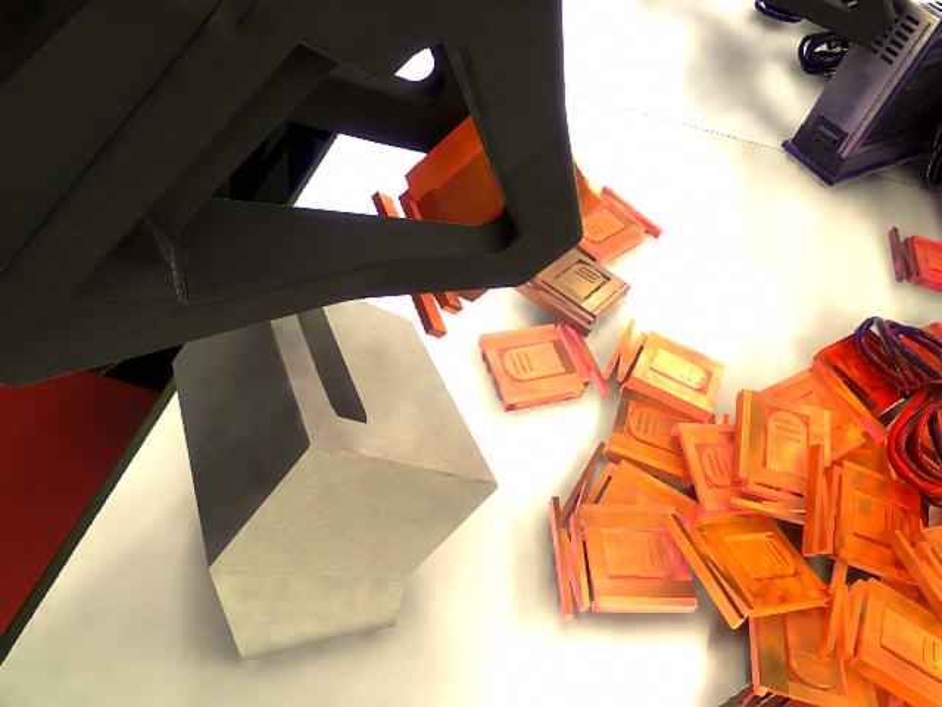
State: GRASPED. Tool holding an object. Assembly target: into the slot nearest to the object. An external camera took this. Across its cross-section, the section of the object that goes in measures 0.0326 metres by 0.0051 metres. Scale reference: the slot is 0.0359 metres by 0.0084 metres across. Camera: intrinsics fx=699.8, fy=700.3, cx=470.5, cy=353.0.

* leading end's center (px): (403, 264)
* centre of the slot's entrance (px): (326, 352)
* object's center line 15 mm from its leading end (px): (464, 213)
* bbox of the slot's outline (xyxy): [290, 292, 367, 421]
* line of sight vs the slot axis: 62 deg
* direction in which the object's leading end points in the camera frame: [-0.74, 0.54, 0.40]
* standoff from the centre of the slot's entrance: 23.5 mm
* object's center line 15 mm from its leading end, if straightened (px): (454, 200)
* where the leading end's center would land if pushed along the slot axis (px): (332, 354)
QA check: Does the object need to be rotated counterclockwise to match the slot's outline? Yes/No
No
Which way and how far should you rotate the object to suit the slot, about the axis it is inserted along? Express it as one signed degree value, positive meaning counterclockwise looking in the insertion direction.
-8°
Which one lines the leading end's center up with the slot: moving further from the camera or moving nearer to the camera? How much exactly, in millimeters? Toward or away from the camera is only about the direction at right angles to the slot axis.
nearer, 1.1 mm
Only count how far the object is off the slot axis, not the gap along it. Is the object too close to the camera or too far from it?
Too far
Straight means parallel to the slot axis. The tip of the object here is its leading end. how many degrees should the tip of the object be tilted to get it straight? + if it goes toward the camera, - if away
+6°
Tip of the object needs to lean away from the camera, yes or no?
No
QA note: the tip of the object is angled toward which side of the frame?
Left
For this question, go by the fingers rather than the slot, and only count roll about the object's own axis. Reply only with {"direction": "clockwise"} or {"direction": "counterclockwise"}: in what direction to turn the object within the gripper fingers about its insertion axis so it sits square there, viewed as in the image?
{"direction": "clockwise"}
